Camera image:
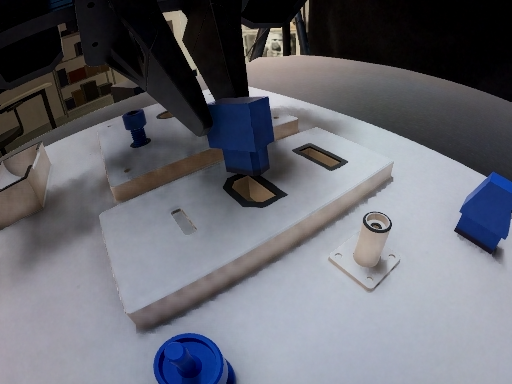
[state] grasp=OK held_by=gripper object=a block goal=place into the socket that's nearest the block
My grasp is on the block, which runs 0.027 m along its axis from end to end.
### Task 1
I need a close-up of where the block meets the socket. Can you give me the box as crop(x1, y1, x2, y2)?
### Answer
crop(160, 50, 320, 210)
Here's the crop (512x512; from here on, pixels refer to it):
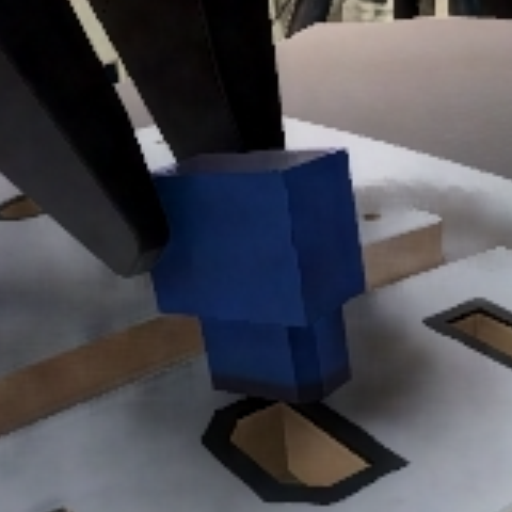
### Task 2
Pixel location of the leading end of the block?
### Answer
(274, 382)
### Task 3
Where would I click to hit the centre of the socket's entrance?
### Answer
(290, 442)
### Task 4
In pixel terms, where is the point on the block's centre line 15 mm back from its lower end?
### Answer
(254, 262)
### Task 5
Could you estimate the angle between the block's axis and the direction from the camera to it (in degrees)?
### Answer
66
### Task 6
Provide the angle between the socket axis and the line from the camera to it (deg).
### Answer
55
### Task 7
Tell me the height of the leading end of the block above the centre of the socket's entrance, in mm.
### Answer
3.5
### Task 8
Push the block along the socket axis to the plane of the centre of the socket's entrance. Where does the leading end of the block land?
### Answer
(277, 407)
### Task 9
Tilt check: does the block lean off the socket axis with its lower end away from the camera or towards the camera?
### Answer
towards
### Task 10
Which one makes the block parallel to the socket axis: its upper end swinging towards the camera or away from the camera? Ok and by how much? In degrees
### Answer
7° towards
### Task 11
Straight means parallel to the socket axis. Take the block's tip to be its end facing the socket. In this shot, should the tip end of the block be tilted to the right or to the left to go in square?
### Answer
It should be tilted to the left.
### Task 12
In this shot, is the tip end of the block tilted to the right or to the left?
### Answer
It's tilted to the right.
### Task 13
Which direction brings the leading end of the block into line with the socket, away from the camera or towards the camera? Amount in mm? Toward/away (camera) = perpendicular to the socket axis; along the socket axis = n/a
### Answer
7.6 mm towards
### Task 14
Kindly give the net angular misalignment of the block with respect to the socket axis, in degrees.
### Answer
8
